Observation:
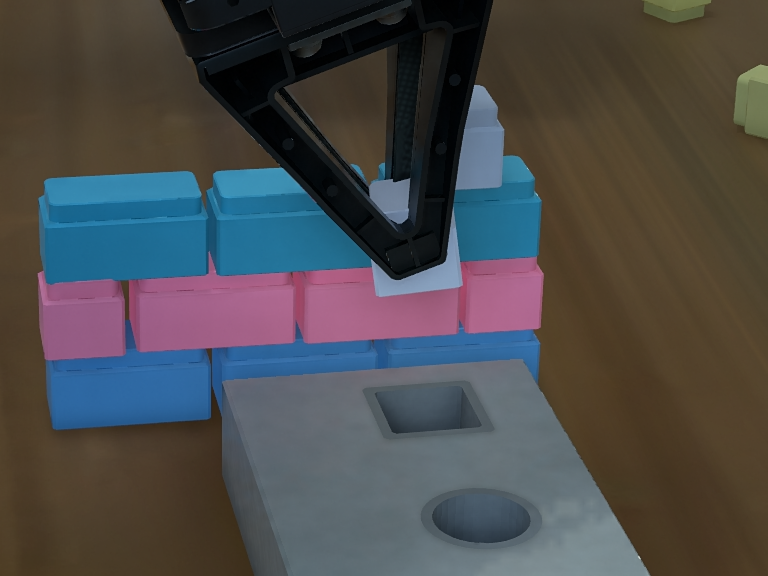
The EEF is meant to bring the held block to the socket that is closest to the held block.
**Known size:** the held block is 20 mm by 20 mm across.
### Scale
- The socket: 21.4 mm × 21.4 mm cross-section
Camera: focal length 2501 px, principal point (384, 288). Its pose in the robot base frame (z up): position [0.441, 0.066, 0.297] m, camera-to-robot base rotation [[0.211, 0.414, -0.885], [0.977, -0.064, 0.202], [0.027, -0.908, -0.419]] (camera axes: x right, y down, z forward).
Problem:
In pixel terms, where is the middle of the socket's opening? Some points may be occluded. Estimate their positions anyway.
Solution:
(427, 409)
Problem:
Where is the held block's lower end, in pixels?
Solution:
(417, 272)
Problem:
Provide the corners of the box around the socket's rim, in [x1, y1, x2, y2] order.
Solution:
[373, 385, 482, 434]
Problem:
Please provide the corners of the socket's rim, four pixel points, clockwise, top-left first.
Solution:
(373, 392), (461, 385), (482, 426), (392, 434)
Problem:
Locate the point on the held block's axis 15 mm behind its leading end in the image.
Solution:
(410, 215)
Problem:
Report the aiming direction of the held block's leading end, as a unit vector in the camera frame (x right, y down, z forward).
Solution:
[0.12, 0.88, 0.46]
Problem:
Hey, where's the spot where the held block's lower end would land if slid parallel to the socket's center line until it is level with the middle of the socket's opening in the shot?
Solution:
(413, 396)
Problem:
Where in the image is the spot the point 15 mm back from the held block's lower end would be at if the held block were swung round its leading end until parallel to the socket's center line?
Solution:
(419, 213)
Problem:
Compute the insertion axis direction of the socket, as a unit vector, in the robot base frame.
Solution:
[0.00, 0.00, -1.00]
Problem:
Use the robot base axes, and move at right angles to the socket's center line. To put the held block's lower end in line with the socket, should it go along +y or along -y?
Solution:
+y
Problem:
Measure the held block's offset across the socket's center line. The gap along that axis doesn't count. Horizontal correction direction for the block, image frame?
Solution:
right
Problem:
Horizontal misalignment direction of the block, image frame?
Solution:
left
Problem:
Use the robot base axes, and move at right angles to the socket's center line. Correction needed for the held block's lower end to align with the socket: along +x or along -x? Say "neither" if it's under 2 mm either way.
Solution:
+x
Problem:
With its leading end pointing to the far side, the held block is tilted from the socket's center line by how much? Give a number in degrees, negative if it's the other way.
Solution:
3.4
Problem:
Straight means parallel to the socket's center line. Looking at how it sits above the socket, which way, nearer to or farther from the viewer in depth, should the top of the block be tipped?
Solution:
Away from the viewer
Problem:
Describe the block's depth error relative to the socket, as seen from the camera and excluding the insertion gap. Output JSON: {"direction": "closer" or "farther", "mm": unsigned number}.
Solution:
{"direction": "farther", "mm": 6}
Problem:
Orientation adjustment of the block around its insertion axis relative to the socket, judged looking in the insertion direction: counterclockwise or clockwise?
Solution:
counterclockwise
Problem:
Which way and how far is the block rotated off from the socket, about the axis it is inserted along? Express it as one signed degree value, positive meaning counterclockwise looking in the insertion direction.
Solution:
-10.4°
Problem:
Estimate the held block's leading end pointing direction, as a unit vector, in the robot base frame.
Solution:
[-0.02, 0.15, -0.99]
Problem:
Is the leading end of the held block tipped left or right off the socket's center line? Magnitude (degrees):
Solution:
Right, 8.3°
